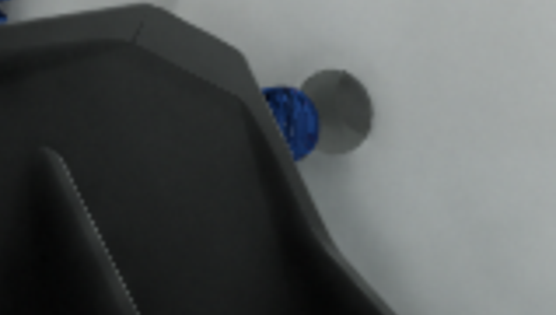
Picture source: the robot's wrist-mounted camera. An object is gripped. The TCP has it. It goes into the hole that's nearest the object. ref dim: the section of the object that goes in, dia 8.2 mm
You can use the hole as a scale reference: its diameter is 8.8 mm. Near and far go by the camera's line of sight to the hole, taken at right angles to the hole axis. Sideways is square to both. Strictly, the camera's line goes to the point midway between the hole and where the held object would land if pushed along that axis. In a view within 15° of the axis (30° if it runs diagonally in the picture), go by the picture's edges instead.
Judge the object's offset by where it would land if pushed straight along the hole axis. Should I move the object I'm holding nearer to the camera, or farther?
I should move it nearer.
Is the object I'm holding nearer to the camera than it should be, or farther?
It's farther than it should be.
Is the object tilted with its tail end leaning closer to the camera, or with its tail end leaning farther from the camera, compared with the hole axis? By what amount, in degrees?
Can't tell exactly from this view: somewhere between 2 degrees closer and 30 degrees farther. A closer look or another angle would help.
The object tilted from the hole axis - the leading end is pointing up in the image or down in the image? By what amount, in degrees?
Hard to tell from this view: probably between 21 degrees up and 11 degrees down. A closer look or another angle would help.
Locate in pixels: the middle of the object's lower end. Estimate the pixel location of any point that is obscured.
(286, 124)
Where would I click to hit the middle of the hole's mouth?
(332, 112)
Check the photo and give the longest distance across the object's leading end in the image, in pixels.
78 px
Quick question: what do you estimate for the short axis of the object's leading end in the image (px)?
66 px
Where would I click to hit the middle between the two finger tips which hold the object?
(136, 88)
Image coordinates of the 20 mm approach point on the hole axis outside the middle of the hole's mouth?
(262, 137)
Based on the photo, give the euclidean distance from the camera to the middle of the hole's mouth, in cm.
12.9 cm
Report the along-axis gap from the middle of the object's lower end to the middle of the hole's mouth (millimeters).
5 mm
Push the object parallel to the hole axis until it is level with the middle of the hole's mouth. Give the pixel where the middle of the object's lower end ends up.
(302, 118)
